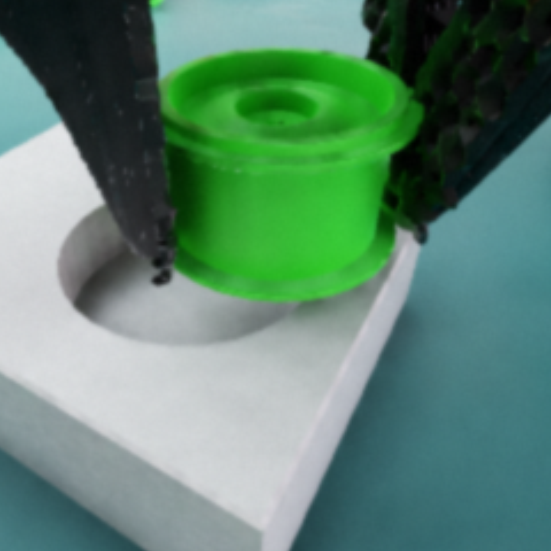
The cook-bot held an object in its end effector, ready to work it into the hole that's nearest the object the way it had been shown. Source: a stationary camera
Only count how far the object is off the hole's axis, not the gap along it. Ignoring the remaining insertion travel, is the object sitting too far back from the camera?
Yes.

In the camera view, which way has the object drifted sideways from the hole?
To the right
